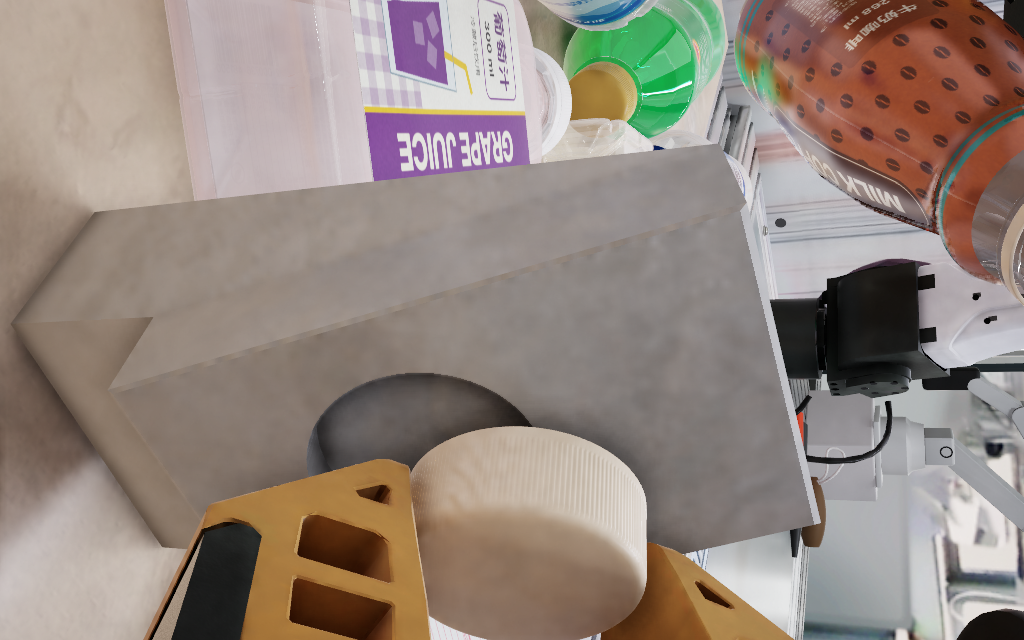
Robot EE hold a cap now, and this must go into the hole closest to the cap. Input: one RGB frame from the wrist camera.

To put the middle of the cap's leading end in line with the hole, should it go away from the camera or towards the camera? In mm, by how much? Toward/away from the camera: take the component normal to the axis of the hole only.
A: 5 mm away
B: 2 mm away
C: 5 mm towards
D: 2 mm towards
D
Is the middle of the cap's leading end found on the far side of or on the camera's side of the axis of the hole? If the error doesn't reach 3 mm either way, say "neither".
neither
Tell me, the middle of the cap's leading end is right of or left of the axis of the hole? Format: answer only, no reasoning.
right
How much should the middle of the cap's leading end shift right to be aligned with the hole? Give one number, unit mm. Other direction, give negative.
-15
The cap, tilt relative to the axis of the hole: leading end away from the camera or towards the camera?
towards
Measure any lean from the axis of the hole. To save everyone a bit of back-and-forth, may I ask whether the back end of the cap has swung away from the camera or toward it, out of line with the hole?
Away
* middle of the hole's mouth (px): (426, 470)
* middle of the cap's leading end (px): (525, 504)
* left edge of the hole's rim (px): (306, 462)
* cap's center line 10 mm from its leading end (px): (520, 562)
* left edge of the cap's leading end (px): (406, 492)
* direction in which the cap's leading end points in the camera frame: [0.08, -0.68, 0.73]
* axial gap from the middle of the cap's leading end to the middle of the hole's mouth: 5 mm
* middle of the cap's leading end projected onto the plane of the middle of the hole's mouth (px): (525, 484)
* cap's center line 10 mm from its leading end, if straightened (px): (525, 554)
